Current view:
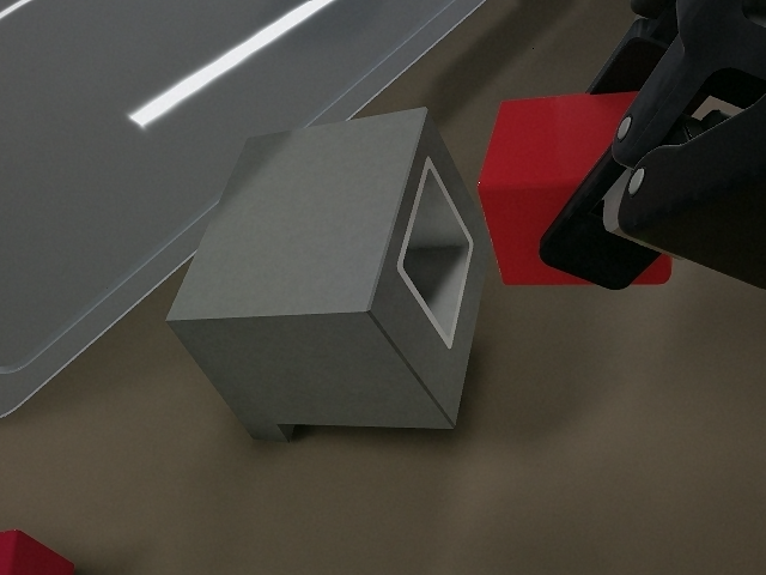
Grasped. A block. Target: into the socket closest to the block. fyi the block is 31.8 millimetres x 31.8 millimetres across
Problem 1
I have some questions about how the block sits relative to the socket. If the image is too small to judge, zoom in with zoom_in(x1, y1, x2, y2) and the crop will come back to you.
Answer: zoom_in(200, 0, 630, 430)
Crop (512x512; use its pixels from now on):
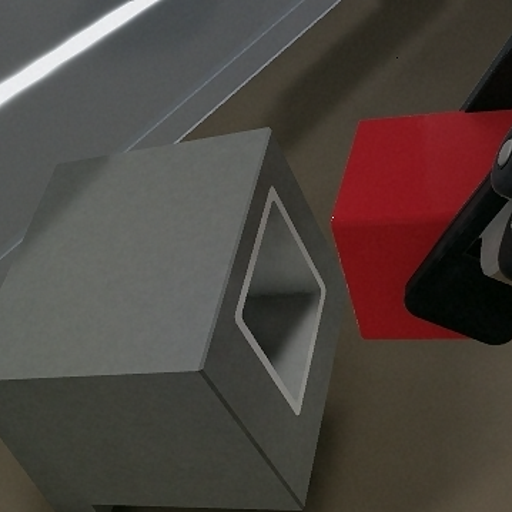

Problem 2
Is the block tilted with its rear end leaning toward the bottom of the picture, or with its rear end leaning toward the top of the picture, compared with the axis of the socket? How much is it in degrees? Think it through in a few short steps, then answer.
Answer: Leading end at (360, 230)
10 mm back along its center line: (410, 227)
If it were straight, that would be at (409, 224)
The difference has a component of 3.1 px toward the bottom of the picture
At about 5.11 px/mm, that's 3.1 / 5.11 = 0.6 mm
Its rear end leans asin(0.6 / 10) = 3° that way, so its leading end points toward the top of the picture
Answer: 3° down

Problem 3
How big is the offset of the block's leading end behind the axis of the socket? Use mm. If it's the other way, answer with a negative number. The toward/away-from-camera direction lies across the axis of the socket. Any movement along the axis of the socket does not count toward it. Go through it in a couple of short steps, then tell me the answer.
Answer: Leading end at (360, 230), socket at (285, 302)
Gap along the axis ≈ 21.9 mm
Pushed straight in, it lands at (261, 241)
Its miss has a component of 17.8 px toward the viewer
Scale that way ≈ 1.87 px/mm
Offset = 17.8 / 1.87 = 9.5 mm
Answer: -9.5

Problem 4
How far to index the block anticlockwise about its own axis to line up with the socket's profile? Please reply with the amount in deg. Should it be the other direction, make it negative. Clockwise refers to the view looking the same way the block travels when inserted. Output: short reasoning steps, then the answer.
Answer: Across its leading end, its midline runs from (344, 167) to (374, 286)
Matched to the socket, that would run from (343, 173) to (376, 280)
So it's rolled about 7° clockwise
Answer: +7

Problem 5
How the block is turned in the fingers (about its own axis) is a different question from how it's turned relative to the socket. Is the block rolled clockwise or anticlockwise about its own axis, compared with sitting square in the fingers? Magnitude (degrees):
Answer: 5° clockwise
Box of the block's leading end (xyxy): [328, 117, 386, 341]
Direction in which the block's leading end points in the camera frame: [-0.92, 0.00, 0.39]
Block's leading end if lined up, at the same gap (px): (380, 294)
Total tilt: 5°
